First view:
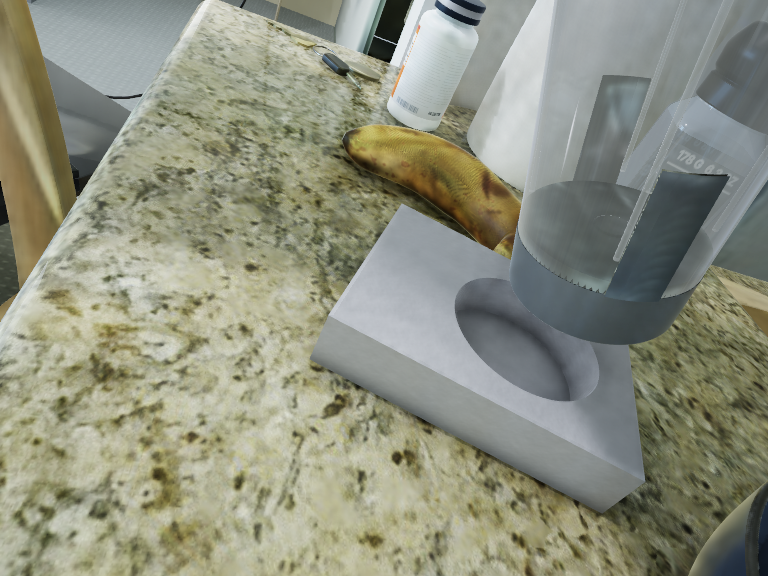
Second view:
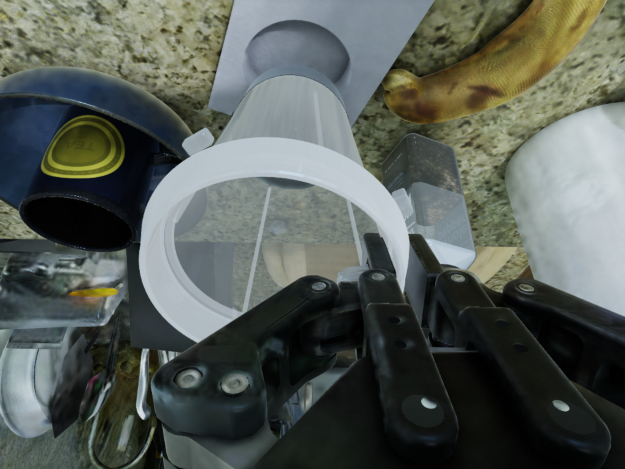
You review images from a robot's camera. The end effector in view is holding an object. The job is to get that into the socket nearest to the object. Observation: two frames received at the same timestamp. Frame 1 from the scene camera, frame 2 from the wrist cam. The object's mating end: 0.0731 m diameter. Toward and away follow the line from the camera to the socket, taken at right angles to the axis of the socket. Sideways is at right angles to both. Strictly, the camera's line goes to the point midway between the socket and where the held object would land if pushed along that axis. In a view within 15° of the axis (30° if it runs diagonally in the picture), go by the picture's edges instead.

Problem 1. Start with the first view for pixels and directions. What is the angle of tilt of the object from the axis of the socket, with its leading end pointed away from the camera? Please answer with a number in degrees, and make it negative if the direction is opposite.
12
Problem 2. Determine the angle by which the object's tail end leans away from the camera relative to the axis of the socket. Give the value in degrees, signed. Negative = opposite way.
-12
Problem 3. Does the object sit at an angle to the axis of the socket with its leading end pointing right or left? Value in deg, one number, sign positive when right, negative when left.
15
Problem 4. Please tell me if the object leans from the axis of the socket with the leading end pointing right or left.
right
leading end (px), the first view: (589, 287)
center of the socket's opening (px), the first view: (527, 333)
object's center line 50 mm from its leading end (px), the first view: (628, 187)
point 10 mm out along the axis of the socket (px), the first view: (538, 319)
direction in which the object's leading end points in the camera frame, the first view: [-0.04, 0.75, 0.66]
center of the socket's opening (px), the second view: (297, 73)
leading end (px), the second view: (293, 118)
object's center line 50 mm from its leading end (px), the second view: (289, 152)
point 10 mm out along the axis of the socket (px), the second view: (296, 82)
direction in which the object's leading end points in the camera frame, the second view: [0.01, -0.62, 0.79]
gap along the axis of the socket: 35 mm
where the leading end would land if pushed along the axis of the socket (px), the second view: (296, 85)
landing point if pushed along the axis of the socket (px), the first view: (546, 339)
